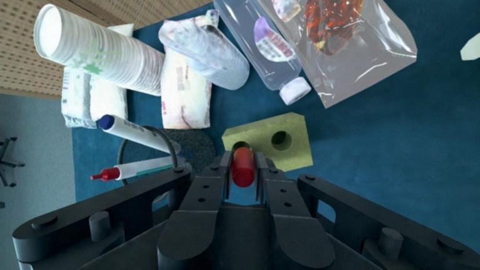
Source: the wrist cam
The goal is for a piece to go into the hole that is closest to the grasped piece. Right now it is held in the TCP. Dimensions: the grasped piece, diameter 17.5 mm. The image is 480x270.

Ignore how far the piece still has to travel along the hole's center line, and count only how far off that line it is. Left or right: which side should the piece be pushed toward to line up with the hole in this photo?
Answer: left
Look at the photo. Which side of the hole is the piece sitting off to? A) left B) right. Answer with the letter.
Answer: B
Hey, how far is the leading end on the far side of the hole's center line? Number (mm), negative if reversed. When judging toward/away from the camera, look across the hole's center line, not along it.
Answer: 3
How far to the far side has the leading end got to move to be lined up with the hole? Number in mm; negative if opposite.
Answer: -3
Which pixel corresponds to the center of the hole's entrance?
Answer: (241, 150)
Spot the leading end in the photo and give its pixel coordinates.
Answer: (243, 156)
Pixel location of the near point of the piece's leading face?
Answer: (243, 147)
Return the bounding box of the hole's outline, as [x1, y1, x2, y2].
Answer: [231, 141, 251, 160]
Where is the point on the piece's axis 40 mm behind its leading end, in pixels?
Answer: (243, 175)
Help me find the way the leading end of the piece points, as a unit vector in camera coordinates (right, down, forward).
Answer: [0.02, -0.20, 0.98]
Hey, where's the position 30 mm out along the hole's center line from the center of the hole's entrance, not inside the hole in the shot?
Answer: (240, 162)
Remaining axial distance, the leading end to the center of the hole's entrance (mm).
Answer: Unclear from this far: about 0 to 12 mm. A closer look would help.
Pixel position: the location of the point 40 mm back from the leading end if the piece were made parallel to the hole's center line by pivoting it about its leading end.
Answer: (243, 176)
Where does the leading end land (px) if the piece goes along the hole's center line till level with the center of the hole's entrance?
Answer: (243, 154)
